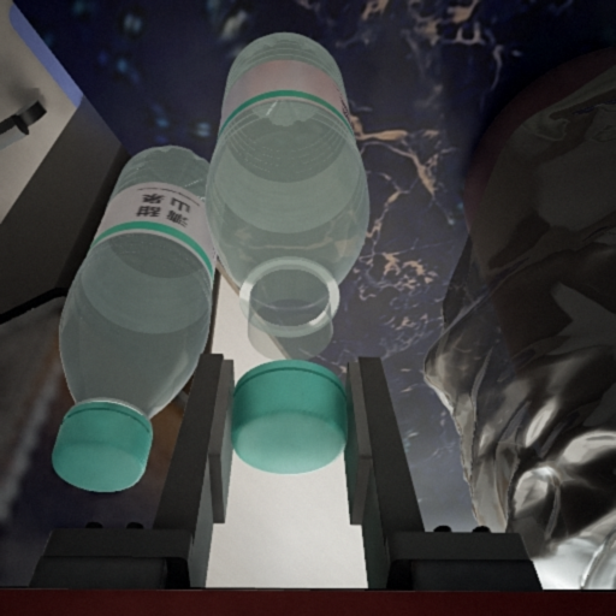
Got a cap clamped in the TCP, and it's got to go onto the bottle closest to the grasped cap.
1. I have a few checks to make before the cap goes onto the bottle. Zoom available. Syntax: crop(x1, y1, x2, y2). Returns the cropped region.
crop(110, 130, 430, 450)
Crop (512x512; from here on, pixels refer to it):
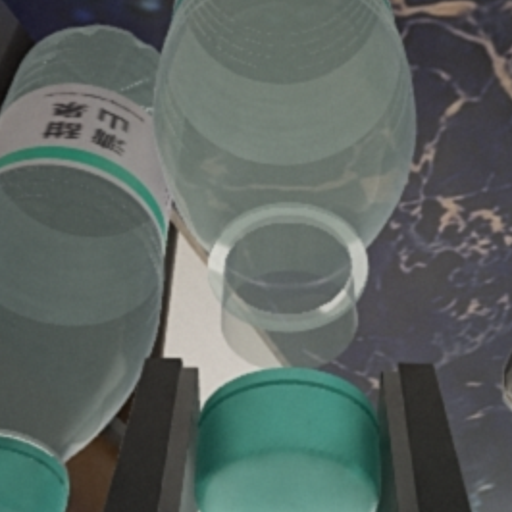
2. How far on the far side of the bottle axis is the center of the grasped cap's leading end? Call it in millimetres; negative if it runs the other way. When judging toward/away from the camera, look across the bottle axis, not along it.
13.7
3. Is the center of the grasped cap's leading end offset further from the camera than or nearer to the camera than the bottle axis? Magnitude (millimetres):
Further, 13.7 mm
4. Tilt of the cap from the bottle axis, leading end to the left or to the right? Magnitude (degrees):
Right, 1 degree
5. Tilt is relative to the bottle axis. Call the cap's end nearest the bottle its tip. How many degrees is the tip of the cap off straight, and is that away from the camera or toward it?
3°, toward the camera
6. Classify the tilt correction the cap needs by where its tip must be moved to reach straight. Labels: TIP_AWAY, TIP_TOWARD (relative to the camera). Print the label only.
TIP_AWAY
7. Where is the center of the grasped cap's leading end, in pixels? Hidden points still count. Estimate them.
(288, 428)
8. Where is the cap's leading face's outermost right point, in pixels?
(378, 427)
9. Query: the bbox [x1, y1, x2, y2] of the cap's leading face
[197, 367, 378, 481]
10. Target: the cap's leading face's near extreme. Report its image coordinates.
(286, 367)
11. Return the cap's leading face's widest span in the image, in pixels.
180 px
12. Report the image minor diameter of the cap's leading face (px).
114 px
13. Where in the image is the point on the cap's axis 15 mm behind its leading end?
(287, 496)
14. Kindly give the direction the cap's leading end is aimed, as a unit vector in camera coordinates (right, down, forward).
[-0.02, -0.68, 0.74]
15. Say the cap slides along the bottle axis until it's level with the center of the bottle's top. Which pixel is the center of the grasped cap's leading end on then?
(286, 325)
